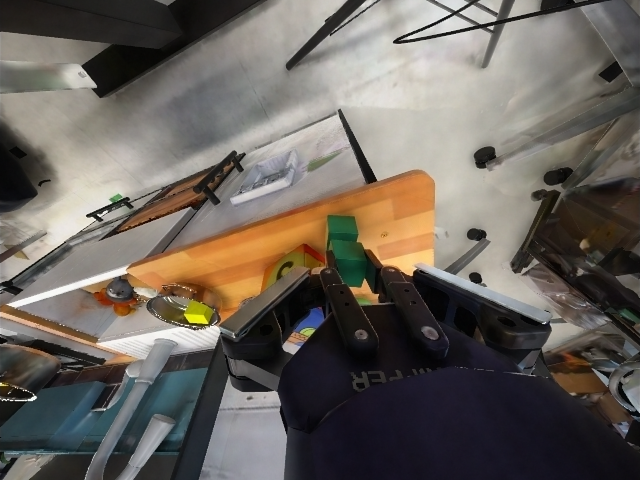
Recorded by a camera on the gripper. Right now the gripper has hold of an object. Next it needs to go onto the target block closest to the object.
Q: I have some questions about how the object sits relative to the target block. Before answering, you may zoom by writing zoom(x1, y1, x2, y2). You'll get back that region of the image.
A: zoom(290, 200, 390, 300)
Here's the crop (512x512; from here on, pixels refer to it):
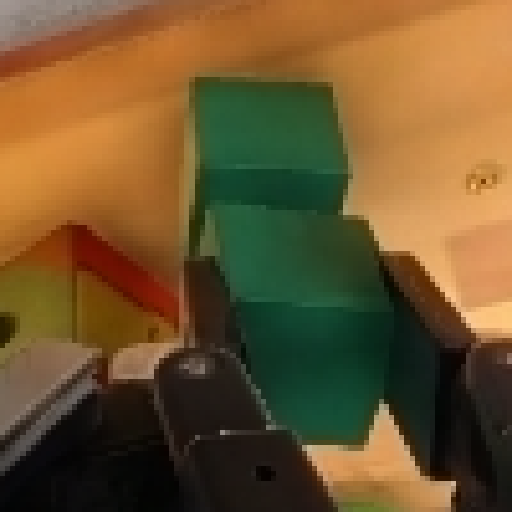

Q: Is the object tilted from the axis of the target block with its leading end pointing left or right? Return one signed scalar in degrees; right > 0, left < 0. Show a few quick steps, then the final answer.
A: Leading end at (270, 275)
20 mm back along its center line: (291, 343)
If it were straight, that would be at (281, 359)
The difference has a component of 12.2 px right
At about 5.93 px/mm, that's 12.2 / 5.93 = 2.1 mm
Its back end leans asin(2.1 / 20) = 6° that way, so its leading end points left
=> -6

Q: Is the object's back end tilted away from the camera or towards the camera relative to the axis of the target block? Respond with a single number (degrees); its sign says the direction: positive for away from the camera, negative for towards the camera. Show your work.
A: If it were straight, the object would be seen about 47° from end-on
It's seen about 37° from end-on
Its back end leans 47 - 37 = 10° towards the camera, so its leading end points away from the camera
=> -10

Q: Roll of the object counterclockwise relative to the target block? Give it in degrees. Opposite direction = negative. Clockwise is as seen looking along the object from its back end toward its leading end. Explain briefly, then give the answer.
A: Across its leading end, its midline runs from (193, 267) to (345, 282)
Matched to the target block, that would run from (192, 274) to (347, 275)
So it's rolled about 6° clockwise
=> -6

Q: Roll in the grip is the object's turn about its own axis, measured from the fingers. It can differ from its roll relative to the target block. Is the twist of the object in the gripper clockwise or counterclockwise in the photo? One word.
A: clockwise

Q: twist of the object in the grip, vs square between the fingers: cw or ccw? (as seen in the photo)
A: cw

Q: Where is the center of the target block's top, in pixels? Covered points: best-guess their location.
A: (263, 226)

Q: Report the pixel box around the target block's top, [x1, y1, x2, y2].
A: [182, 164, 353, 281]

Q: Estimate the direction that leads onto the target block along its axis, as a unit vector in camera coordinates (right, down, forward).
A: [0.00, -0.67, 0.74]

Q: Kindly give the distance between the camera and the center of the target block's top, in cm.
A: 19.5 cm

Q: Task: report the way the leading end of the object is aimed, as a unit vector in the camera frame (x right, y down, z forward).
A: [-0.08, -0.52, 0.85]

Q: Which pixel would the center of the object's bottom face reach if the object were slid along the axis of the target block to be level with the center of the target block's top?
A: (264, 226)
